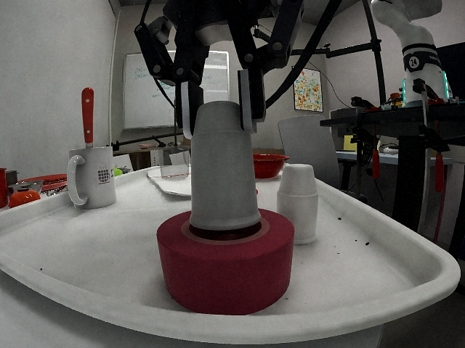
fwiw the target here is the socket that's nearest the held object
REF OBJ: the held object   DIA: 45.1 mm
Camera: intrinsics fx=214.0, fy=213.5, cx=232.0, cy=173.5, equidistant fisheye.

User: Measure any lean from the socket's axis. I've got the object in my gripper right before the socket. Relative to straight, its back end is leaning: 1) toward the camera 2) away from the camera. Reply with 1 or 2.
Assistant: 2
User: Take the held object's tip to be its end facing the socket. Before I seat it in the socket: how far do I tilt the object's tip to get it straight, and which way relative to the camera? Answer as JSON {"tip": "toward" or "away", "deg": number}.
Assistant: {"tip": "away", "deg": 6}
